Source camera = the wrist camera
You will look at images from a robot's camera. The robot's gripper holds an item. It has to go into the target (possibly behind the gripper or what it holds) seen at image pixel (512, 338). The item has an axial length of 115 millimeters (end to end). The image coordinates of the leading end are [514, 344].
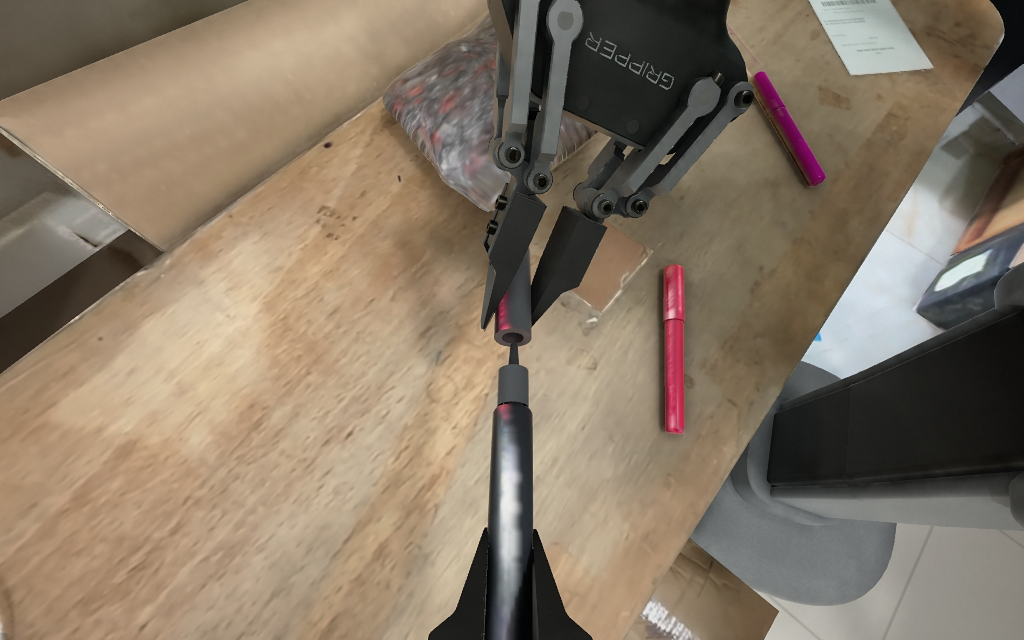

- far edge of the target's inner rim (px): [512, 343]
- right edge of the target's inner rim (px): [524, 338]
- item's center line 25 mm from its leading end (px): [512, 401]
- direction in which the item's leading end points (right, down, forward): [0.02, -0.81, 0.58]
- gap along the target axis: 3 mm
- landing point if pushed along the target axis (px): [514, 337]
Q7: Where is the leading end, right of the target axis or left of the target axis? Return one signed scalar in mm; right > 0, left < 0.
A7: 1
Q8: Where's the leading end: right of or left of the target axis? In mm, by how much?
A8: 1 mm right
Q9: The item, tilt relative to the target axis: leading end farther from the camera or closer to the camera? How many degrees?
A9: 3° farther
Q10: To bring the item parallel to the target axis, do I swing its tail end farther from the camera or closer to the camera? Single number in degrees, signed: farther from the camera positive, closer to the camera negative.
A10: 3
